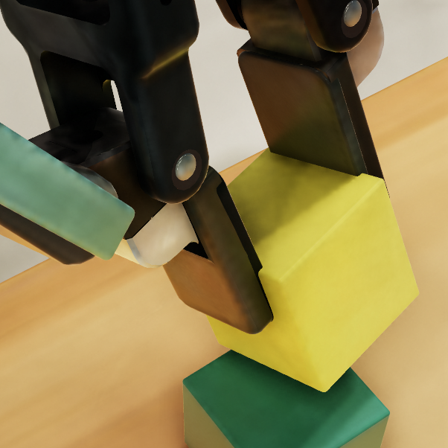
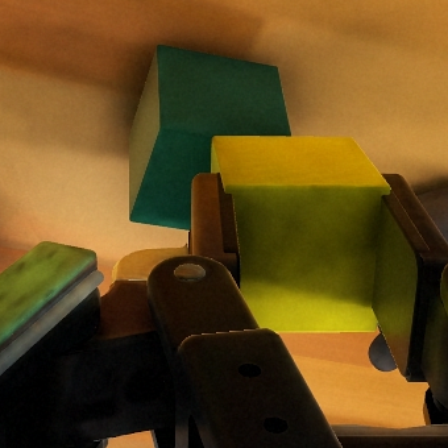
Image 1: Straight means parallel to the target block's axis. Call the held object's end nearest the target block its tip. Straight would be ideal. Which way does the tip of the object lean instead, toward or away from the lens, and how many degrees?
Toward the lens, 14°
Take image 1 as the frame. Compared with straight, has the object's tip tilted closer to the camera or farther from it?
Closer to the camera.
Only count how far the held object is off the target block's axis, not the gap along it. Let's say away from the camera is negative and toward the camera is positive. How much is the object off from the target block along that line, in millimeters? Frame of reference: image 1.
-13.6 mm
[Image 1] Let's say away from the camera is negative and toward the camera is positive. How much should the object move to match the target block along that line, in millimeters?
+13.6 mm
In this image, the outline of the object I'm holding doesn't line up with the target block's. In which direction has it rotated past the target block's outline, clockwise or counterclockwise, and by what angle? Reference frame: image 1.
Counterclockwise, 13°.
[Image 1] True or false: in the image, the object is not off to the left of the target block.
True
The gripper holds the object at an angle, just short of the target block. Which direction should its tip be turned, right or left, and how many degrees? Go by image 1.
Left, 21 degrees
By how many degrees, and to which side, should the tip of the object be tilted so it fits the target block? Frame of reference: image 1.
21° to the left
